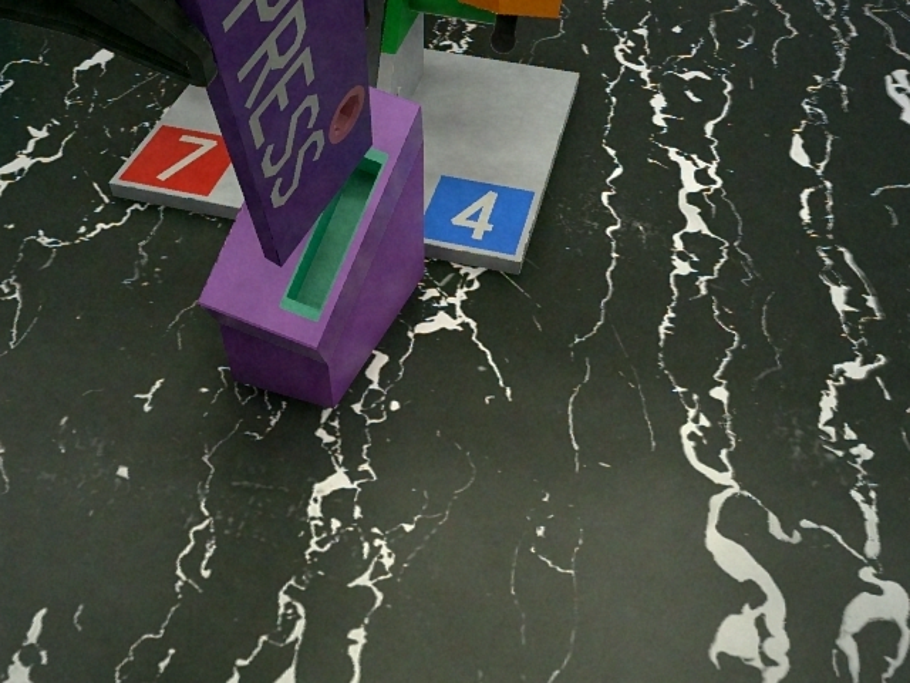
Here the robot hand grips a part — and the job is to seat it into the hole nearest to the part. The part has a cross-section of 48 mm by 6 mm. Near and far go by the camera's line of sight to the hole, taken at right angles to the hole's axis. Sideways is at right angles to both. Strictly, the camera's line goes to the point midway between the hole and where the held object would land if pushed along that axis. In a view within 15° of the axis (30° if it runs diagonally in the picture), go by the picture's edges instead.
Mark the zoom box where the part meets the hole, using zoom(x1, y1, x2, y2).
zoom(120, 0, 600, 480)
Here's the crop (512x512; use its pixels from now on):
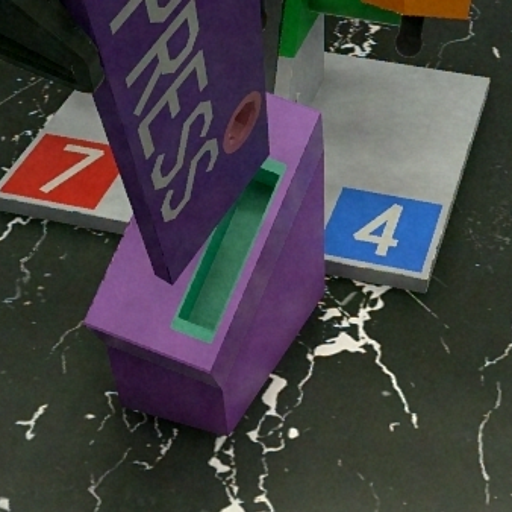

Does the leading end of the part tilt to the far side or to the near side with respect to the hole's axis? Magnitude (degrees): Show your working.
Leading end at (213, 213)
50 mm back along its center line: (194, 108)
If it were straight, that would be at (183, 136)
The difference has a component of 23.2 px to the far side
At about 4.13 px/mm, that's 23.2 / 4.13 = 5.6 mm
Its rear end leans asin(5.6 / 50) = 6° that way, so its leading end points to the near side
Answer: 6° to the near side

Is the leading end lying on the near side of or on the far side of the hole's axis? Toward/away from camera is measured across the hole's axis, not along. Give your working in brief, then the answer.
Leading end at (213, 213), hole at (229, 245)
Gap along the axis ≈ 33.6 mm
Pushed straight in, it lands at (228, 250)
Its miss has a component of 5.1 px to the near side
Scale that way ≈ 3.1 px/mm
Offset = 5.1 / 3.1 = 1.6 mm
Answer: near side

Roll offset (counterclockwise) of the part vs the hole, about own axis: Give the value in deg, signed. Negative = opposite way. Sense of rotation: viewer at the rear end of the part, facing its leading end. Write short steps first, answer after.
Across its leading end, its midline runs from (204, 207) to (223, 218)
Matched to the hole, that would run from (203, 209) to (223, 216)
So it's rolled about 10° clockwise
Answer: -10

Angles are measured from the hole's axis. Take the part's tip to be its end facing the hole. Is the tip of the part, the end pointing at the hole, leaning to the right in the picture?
No

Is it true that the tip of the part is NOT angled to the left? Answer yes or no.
no

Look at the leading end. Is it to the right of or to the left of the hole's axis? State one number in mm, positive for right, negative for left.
-0.8

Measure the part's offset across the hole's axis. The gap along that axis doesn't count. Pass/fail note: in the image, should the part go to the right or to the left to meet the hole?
To the right
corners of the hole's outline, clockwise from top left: (245, 161), (280, 174), (213, 331), (177, 317)
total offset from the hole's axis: 1.8 mm
